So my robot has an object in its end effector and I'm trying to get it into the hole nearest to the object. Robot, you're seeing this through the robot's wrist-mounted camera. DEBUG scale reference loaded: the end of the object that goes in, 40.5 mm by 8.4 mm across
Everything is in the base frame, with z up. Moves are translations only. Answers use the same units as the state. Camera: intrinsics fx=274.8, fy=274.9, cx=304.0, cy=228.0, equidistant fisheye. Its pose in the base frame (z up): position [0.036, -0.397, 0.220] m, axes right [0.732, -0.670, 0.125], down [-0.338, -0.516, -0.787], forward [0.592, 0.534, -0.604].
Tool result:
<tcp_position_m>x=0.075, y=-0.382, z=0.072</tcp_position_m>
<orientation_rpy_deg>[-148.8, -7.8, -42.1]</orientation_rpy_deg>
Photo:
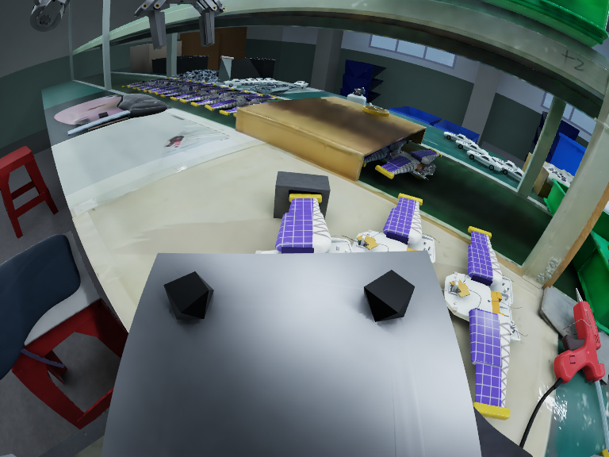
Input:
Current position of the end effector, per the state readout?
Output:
x=0.075, y=-0.382, z=0.072

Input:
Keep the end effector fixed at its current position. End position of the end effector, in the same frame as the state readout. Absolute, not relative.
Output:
x=0.075, y=-0.382, z=0.072
